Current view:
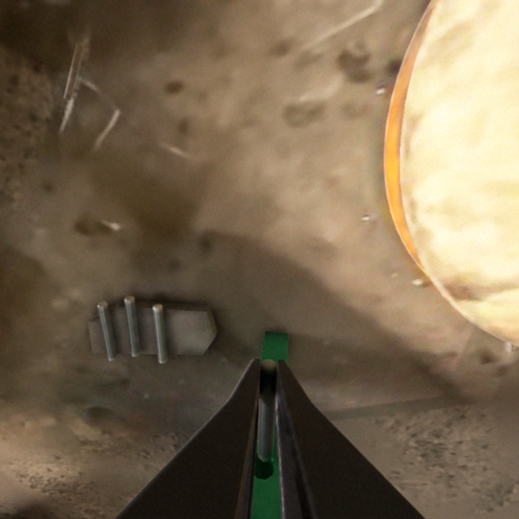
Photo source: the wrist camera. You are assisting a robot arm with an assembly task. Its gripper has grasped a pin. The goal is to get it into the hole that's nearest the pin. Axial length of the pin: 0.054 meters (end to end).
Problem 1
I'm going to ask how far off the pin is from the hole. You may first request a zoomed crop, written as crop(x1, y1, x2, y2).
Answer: crop(210, 400, 310, 500)
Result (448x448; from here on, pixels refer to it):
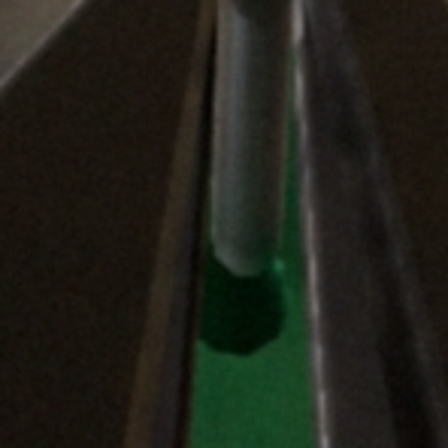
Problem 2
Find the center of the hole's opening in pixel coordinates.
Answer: (235, 293)
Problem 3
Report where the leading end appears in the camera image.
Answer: (246, 247)
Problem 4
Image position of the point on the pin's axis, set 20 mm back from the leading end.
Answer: (251, 111)
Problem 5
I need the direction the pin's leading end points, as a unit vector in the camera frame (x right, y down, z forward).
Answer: [-0.02, 0.94, 0.34]
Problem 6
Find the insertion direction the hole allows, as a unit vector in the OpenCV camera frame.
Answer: [-0.03, 0.95, 0.32]
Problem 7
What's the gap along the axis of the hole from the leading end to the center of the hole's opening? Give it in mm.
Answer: 2.3 mm
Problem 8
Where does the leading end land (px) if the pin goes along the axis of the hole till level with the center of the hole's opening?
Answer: (245, 262)
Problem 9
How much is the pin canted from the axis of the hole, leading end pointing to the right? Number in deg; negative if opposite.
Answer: 0
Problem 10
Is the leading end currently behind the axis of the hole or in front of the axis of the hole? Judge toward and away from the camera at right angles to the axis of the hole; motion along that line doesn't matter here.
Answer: Behind
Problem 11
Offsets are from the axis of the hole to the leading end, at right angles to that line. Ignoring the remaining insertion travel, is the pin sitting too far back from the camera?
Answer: Yes.
